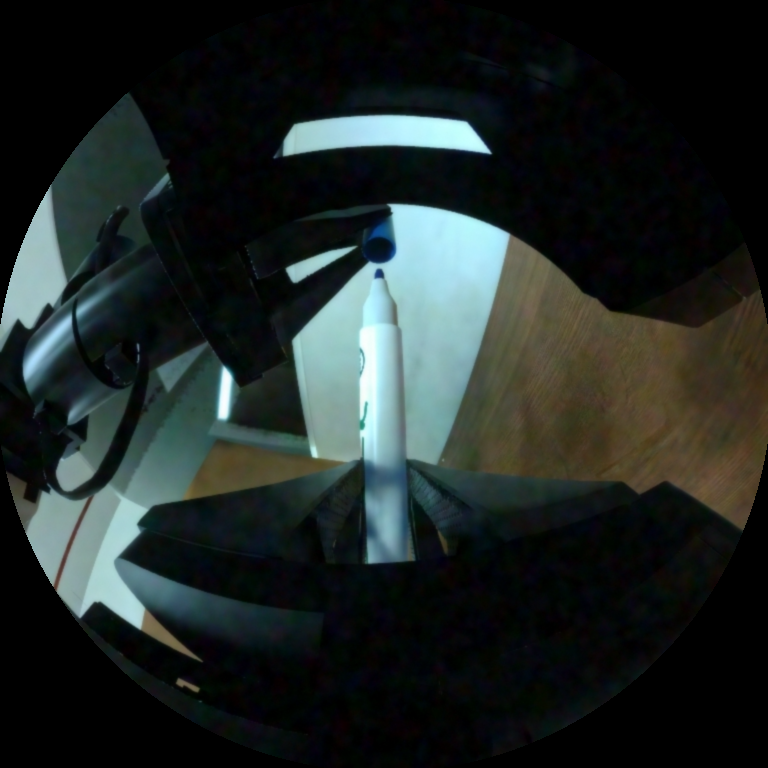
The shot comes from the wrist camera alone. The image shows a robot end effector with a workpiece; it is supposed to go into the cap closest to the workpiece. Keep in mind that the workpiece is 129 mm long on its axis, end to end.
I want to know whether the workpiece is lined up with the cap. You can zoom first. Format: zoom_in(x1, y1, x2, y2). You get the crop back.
zoom_in(320, 220, 450, 350)
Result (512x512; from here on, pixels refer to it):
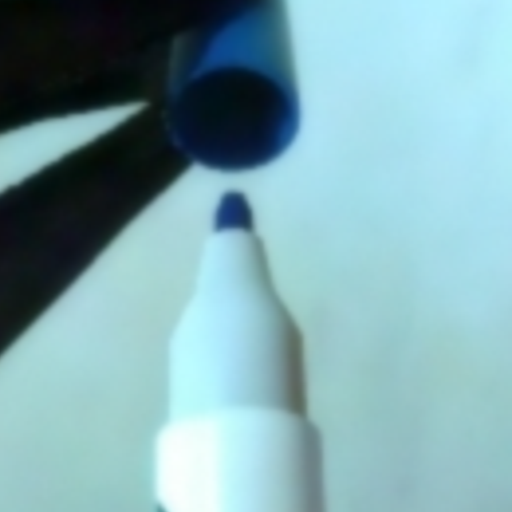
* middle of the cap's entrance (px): [232, 118]
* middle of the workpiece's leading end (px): [233, 192]
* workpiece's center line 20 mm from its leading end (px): [237, 364]
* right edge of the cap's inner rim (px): [293, 119]
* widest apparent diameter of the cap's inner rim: 119 px
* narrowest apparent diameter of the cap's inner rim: 98 px
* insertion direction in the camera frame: [-0.01, -0.86, 0.52]
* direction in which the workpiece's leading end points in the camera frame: [-0.03, -0.99, 0.16]
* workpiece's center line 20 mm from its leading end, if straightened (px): [232, 316]
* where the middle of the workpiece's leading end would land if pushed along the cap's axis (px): [233, 122]
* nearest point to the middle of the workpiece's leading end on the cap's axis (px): [232, 187]
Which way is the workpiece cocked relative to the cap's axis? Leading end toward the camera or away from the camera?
toward
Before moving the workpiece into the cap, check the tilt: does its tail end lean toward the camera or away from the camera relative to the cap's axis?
away
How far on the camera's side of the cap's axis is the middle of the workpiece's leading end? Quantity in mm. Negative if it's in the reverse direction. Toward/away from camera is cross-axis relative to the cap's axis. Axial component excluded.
-0.6
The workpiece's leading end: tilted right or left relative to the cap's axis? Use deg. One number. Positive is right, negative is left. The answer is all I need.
-1
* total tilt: 22 degrees
